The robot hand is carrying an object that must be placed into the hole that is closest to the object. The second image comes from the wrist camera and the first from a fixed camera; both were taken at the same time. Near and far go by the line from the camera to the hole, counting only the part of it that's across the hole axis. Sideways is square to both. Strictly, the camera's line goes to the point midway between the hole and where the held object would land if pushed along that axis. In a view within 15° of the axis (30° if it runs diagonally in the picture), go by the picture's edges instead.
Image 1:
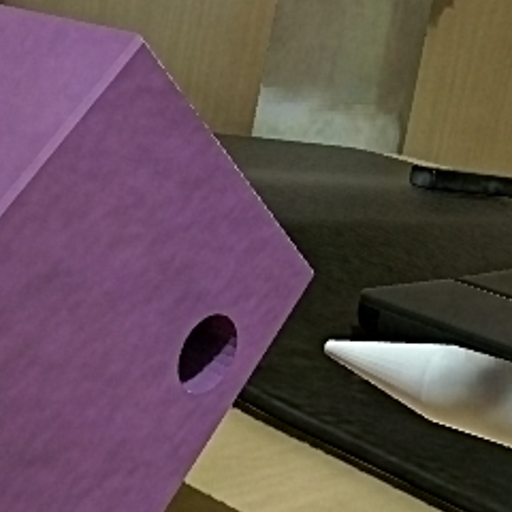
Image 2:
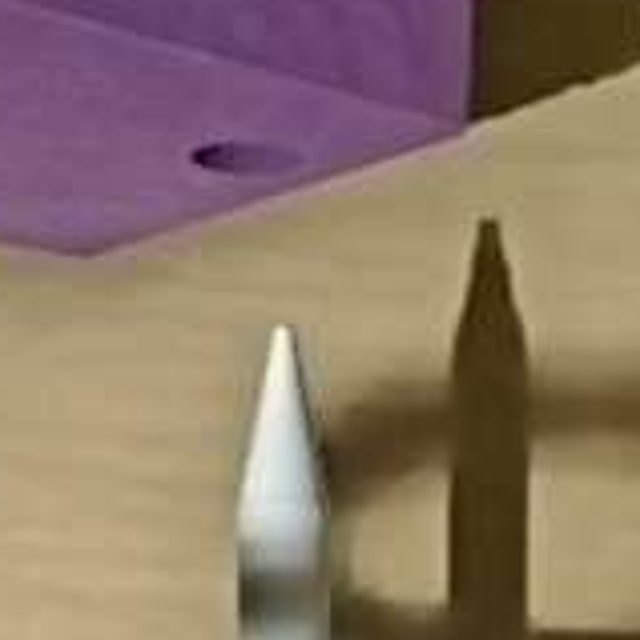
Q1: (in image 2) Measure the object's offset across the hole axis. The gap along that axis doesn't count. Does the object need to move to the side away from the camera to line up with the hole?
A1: Yes

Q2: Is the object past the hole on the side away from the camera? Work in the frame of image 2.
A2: No

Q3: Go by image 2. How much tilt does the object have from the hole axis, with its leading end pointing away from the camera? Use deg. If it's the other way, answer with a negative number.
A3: 4

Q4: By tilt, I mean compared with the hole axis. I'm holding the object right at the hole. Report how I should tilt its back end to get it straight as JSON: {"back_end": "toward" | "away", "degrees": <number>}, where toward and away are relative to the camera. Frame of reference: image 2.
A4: {"back_end": "away", "degrees": 4}

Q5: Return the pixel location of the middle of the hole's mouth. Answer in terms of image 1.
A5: x=208, y=353

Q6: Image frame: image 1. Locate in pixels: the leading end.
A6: x=326, y=346

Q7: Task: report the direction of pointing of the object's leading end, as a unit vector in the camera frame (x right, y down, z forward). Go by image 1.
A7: [-0.83, -0.14, 0.54]

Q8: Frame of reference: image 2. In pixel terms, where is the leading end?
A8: x=284, y=324

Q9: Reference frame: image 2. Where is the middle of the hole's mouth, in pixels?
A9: x=247, y=159

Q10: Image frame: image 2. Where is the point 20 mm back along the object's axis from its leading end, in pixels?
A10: x=283, y=543

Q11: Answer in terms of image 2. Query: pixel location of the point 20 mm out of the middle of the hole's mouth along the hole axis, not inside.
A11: x=246, y=381

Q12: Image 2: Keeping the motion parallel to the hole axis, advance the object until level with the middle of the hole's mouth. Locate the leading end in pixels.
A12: x=286, y=143

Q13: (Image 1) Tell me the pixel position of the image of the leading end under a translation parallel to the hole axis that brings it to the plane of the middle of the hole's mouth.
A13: x=235, y=310
